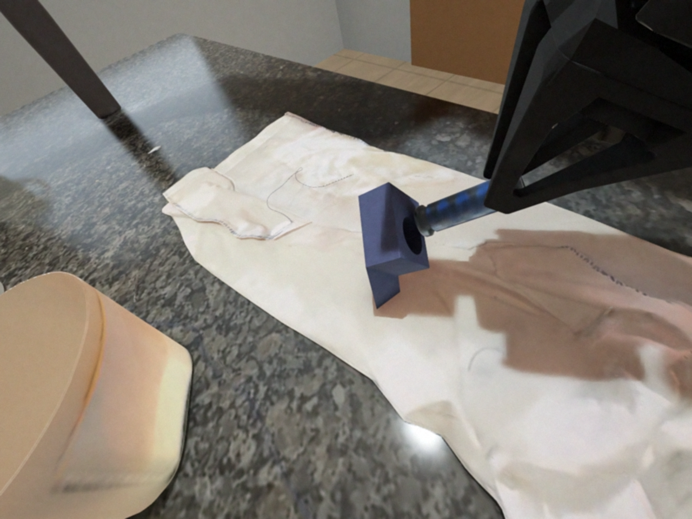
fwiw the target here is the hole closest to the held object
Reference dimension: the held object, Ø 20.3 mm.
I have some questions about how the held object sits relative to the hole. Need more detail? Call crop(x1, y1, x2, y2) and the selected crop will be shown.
crop(380, 130, 570, 320)
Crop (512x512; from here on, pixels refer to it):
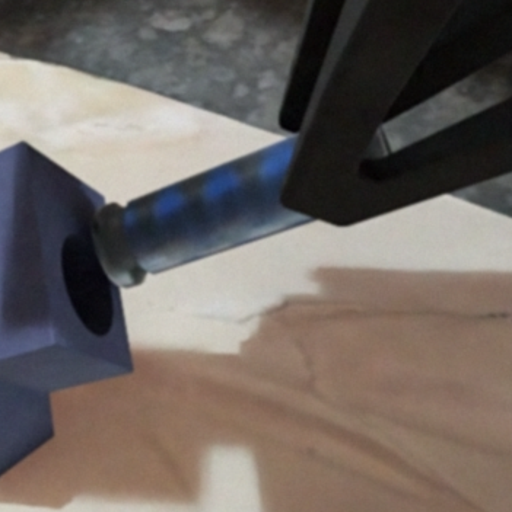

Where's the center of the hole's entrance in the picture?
[88, 284]

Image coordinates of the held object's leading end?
[111, 248]

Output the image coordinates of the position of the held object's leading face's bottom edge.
[125, 289]

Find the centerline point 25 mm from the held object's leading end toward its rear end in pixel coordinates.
[216, 210]

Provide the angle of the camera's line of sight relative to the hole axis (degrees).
67

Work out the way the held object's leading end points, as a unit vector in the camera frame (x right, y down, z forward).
[-0.76, 0.26, 0.59]

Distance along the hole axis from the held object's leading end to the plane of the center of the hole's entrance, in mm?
2.8 mm

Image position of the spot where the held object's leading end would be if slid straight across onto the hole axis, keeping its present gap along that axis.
[99, 280]

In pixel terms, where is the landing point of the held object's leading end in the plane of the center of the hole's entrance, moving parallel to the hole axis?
[100, 252]

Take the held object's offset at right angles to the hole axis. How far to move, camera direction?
12.8 mm toward the camera.

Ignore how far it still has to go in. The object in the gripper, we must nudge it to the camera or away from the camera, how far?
To the camera, 12.8 mm.

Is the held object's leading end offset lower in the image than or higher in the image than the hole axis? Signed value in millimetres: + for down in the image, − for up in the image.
-6.1

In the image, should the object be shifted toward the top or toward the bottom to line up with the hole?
Toward the bottom

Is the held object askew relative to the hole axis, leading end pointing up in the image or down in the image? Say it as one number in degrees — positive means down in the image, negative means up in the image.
1

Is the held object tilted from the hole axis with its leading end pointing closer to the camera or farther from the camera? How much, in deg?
0°
